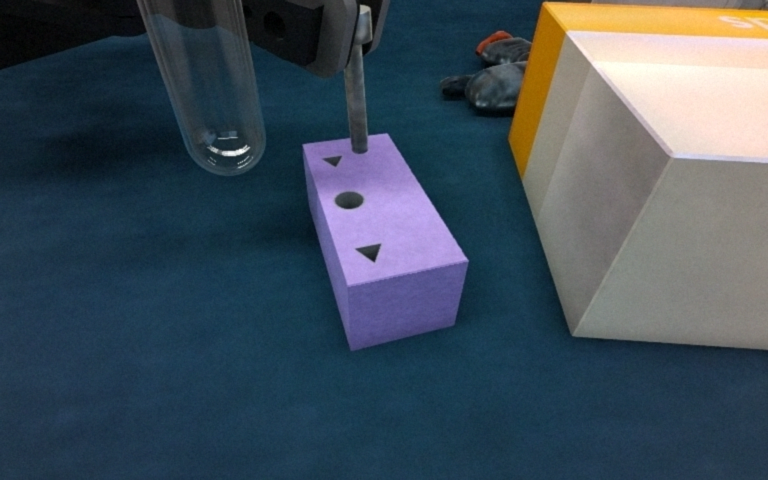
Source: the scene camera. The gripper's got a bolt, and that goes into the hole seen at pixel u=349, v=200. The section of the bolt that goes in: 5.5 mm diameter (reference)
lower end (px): (360, 150)
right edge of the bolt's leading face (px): (368, 149)
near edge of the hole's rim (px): (349, 209)
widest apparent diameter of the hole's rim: 28 px
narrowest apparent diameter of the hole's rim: 17 px
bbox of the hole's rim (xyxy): [335, 191, 363, 208]
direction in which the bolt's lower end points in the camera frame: [0.04, 0.76, 0.65]
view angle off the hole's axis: 52.9°
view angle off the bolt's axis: 61.6°
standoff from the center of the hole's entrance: 14.0 mm
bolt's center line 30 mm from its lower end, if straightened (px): (358, 56)
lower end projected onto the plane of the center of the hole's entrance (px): (360, 185)

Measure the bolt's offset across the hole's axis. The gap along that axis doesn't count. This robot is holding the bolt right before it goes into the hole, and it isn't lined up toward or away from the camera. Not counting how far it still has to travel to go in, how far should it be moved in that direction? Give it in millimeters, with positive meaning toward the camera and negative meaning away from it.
+8.4 mm

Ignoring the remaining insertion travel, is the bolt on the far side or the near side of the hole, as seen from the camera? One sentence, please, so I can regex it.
It is on the far side.

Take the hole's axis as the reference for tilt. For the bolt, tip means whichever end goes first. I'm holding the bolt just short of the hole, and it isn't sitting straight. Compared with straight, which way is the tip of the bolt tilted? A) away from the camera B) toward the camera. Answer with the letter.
B

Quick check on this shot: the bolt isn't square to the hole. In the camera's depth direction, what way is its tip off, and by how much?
Toward the camera, 2.1°

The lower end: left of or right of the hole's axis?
right

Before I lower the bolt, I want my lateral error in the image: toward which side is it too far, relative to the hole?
The right.

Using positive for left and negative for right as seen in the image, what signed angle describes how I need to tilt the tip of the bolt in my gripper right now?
3.3°

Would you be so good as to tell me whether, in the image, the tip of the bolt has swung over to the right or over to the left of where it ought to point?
It has swung 3.3° over to the right.
